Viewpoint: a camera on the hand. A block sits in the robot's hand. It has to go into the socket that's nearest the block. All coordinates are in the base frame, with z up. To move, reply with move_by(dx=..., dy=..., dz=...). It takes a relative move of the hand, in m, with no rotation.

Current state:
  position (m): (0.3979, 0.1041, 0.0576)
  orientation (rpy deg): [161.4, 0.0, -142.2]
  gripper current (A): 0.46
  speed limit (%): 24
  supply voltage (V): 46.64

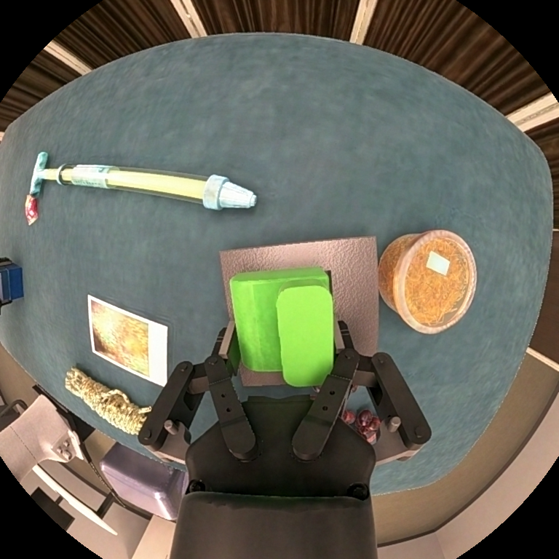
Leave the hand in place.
move_by(dx=0.0000, dy=0.0000, dz=0.0000)
